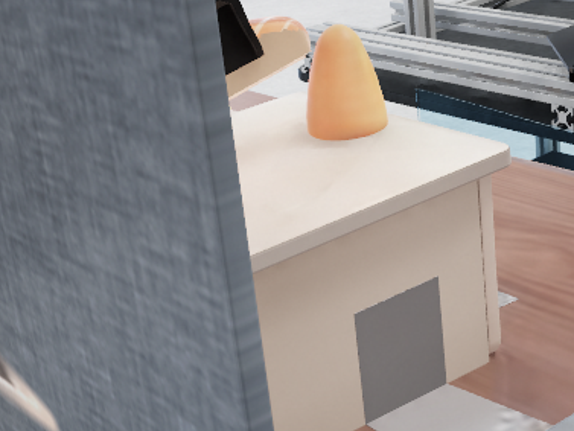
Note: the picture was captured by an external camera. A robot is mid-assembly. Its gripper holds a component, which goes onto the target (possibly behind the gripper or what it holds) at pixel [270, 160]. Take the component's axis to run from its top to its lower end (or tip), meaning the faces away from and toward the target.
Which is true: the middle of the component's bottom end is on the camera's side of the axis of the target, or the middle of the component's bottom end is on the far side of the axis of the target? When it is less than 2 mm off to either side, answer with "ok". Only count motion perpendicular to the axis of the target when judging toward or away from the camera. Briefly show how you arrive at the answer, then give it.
Lower end at (258, 83), target at (270, 160)
Gap along the axis ≈ 31.5 mm
Pushed straight on, it lands at (267, 152)
Its miss has a component of 8.6 px away from the camera
Scale that way ≈ 0.77 px/mm
Offset = 8.6 / 0.77 = 11.2 mm
Answer: Far side
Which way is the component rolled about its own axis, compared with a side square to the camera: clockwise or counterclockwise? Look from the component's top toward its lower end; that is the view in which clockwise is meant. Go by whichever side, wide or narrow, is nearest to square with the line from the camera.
Counterclockwise
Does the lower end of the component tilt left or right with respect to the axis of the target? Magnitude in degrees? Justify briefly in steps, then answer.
Lower end at (258, 83)
10 mm back along its center line: (246, 62)
If it were straight, that would be at (255, 60)
The difference has a component of 8.7 px left
At about 2.36 px/mm, that's 8.7 / 2.36 = 3.7 mm
Its top leans asin(3.7 / 10) = 22° that way, so its lower end points right
Answer: Right, 22 deg
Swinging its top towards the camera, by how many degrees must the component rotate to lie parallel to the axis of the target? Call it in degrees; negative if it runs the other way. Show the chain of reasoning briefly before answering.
If it were straight, the component would be seen about 74° from end-on
It's seen about 88° from end-on
Its top leans 88 - 74 = 14° away from the camera, so its lower end points towards the camera
Answer: 14
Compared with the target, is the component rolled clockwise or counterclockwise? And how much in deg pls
Clockwise, 24 deg
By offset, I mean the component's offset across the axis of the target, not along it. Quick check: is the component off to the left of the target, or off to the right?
It's off to the left.
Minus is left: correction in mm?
1.1 mm
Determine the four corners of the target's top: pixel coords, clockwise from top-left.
(44, 174), (301, 88), (516, 145), (226, 263)
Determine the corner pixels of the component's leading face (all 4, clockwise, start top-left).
(202, 113), (306, 54), (316, 51), (207, 113)
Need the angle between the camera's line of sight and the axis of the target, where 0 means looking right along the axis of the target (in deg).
70 deg
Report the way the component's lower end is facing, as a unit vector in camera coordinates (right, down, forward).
[0.49, 0.87, 0.12]
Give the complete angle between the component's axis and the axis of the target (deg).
26 deg
